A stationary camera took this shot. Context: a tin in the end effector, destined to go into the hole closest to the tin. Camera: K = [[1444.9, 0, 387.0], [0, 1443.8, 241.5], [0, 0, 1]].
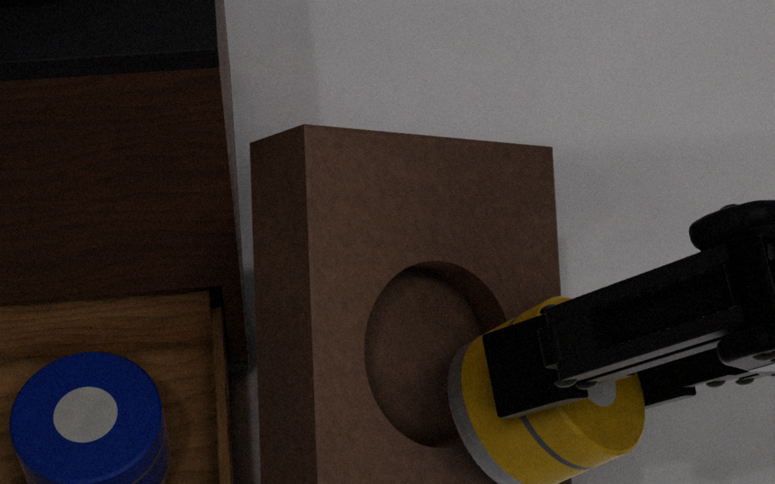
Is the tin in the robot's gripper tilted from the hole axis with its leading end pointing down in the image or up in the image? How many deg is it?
19° down

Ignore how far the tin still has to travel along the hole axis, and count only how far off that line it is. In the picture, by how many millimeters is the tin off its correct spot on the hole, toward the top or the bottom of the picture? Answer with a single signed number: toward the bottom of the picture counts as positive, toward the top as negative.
+15.5 mm

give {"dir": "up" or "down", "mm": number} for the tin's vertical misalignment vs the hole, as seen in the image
{"dir": "down", "mm": 15.5}

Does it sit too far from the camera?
Yes.

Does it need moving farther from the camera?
No.

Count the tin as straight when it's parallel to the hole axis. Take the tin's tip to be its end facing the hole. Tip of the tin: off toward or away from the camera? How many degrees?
Toward, 14°

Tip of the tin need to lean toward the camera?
No
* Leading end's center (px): [503, 416]
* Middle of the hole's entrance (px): [441, 353]
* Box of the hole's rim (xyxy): [364, 260, 512, 447]
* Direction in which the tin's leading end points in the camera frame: [-0.69, 0.43, 0.58]
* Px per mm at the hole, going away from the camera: 3.4
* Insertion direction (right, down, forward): [-0.58, 0.12, 0.81]
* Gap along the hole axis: 8.3 mm
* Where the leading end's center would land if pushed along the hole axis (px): [480, 417]
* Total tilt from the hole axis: 23°
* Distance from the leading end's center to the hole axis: 18.7 mm
